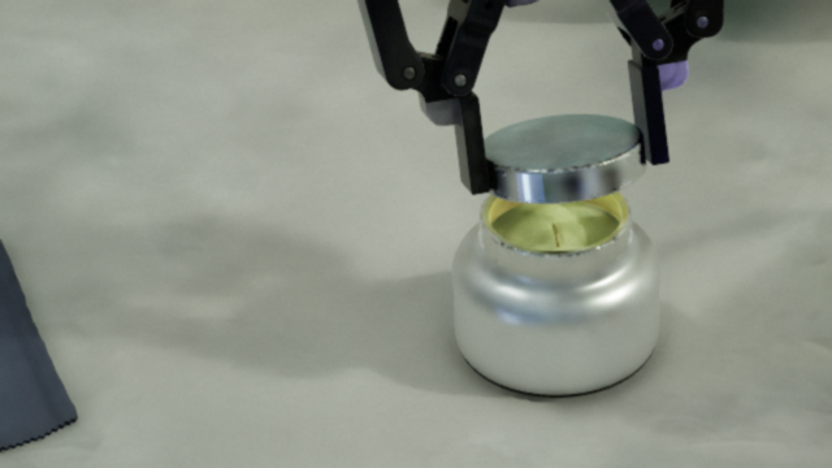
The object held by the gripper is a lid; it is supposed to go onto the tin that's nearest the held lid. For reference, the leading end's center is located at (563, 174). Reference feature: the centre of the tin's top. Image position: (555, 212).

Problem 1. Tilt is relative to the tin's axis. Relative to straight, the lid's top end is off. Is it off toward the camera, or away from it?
away
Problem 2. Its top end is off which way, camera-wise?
Away from the camera.
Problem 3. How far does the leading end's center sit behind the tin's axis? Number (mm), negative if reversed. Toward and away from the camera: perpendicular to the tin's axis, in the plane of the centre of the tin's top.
-9
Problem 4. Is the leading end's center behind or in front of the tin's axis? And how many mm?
9 mm in front
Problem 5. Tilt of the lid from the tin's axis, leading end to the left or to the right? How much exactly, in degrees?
5° right
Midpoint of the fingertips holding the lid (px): (565, 185)
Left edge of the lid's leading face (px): (479, 181)
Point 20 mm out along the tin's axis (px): (554, 168)
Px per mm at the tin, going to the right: 2.6
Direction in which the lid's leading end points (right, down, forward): [0.11, 0.93, 0.36]
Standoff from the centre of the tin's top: 23 mm
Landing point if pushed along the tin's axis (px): (563, 224)
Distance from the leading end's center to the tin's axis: 9 mm
